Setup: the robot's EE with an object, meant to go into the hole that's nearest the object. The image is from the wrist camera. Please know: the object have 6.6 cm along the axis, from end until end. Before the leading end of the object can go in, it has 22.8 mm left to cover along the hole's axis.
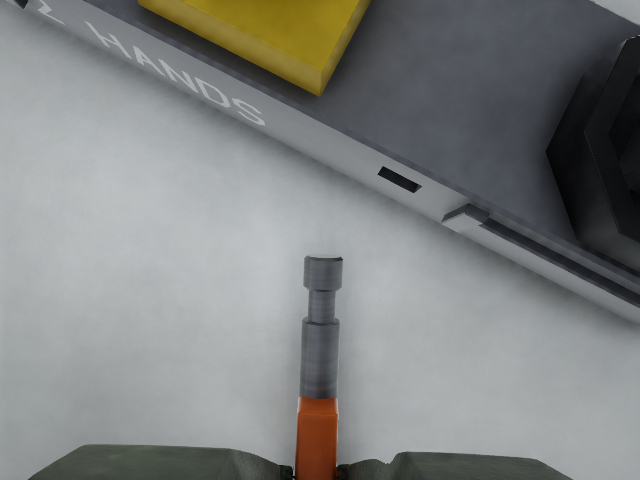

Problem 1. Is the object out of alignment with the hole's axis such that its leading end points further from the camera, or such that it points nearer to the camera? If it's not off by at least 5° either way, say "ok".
nearer

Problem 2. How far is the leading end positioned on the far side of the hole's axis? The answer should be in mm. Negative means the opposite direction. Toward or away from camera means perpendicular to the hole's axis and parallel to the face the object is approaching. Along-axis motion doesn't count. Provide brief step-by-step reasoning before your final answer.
Leading end at (323, 255), hole at (399, 180)
Gap along the axis ≈ 22.8 mm
Pushed straight in, it lands at (374, 157)
Its miss has a component of 9.1 px nearer to the camera
Scale that way ≈ 1.12 px/mm
Offset = 9.1 / 1.12 = 8.1 mm
=> -8.1

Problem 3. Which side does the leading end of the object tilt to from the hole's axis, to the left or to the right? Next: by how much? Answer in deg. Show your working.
Leading end at (323, 255)
30 mm back along its center line: (317, 398)
If it were straight, that would be at (254, 389)
The difference has a component of 61.0 px to the right
At about 4.92 px/mm, that's 61.0 / 4.92 = 12.4 mm
Its rear end leans asin(12.4 / 30) = 24° that way, so its leading end points to the left
=> left, 24°
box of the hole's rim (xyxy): [377, 165, 422, 193]
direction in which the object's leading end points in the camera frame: [0.04, -0.99, -0.09]
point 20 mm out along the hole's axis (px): (357, 260)
